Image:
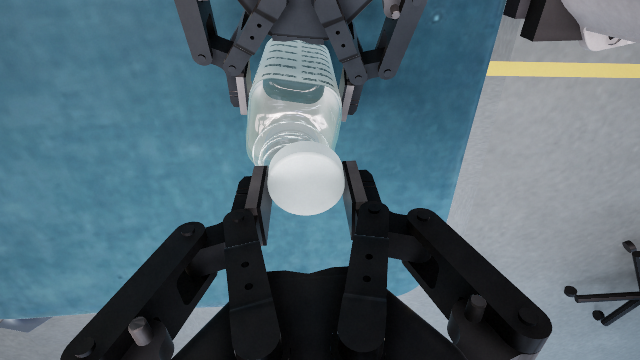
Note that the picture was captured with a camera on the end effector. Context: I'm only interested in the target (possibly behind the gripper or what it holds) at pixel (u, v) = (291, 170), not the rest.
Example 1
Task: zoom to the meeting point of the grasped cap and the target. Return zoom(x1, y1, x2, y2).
zoom(250, 70, 410, 230)
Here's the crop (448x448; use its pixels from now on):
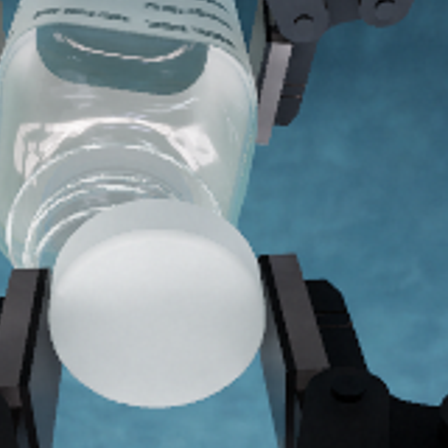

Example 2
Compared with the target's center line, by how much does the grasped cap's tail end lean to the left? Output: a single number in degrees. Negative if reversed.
0

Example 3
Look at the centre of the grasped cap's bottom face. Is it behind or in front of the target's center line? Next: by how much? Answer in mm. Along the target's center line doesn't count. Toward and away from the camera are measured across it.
in front, 1 mm

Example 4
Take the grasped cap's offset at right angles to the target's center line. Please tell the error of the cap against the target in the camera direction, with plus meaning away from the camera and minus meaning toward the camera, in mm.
-1 mm
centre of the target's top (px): [115, 280]
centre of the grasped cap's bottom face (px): [156, 290]
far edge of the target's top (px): [115, 347]
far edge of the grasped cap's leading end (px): [155, 372]
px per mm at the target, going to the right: 5.3
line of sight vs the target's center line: 34°
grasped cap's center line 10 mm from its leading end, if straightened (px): [157, 322]
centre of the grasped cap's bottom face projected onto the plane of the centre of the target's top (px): [156, 276]
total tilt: 1°
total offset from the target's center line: 8 mm
